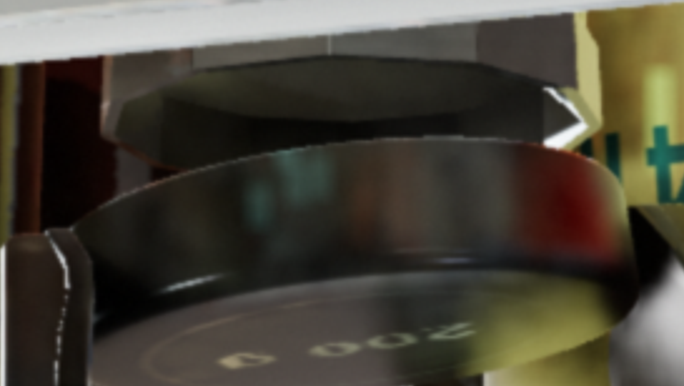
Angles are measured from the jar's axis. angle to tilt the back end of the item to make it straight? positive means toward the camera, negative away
-4°
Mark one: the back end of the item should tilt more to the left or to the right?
left
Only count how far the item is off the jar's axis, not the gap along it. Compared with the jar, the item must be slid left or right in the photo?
Right
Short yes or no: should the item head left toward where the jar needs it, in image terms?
No
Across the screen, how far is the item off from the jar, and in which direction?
1.2 mm to the left
